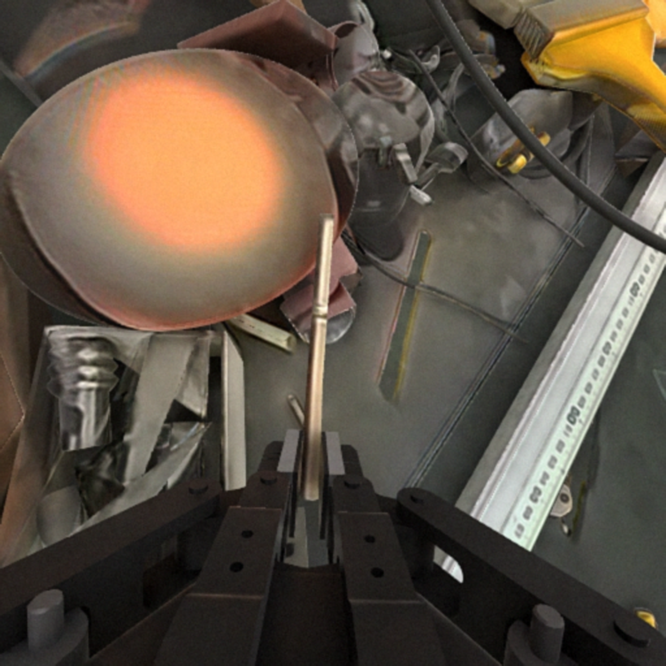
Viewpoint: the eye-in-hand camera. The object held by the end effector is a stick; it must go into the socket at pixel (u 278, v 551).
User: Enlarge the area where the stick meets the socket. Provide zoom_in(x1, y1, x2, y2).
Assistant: zoom_in(230, 390, 420, 580)
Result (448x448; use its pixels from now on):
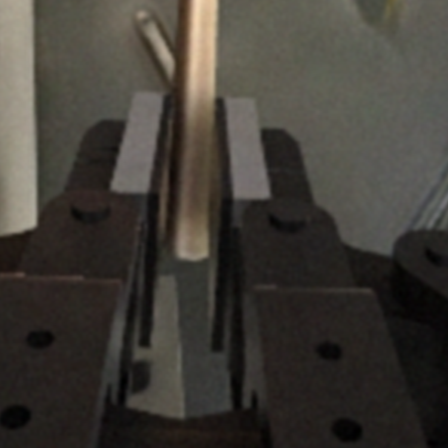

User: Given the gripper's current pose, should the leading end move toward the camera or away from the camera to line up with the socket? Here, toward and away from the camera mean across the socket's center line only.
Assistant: toward

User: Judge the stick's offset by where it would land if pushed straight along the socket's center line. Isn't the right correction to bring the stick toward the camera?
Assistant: Yes

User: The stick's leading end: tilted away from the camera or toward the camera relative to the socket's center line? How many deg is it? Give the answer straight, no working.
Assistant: 1 deg away

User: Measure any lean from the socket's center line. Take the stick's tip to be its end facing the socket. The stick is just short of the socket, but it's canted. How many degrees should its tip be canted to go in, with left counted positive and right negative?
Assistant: -7°

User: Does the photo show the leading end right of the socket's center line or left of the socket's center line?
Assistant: right

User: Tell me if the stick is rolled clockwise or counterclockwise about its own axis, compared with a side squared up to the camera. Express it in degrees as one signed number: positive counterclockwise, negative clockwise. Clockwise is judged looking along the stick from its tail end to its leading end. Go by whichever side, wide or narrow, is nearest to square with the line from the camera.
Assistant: 3

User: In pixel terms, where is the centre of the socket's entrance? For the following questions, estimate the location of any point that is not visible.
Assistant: (113, 380)

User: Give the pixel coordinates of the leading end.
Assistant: (185, 253)

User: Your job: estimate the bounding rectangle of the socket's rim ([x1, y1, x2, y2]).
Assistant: [74, 360, 150, 399]

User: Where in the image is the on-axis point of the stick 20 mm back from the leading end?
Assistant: (192, 138)

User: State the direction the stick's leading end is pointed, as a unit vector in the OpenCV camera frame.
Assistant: [-0.06, 1.00, 0.01]

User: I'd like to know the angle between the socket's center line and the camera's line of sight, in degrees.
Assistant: 60

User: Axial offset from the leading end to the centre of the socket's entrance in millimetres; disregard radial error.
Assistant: 15.7 mm

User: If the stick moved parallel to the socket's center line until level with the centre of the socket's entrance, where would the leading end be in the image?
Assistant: (191, 343)

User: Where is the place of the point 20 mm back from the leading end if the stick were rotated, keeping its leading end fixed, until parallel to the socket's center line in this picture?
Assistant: (177, 138)
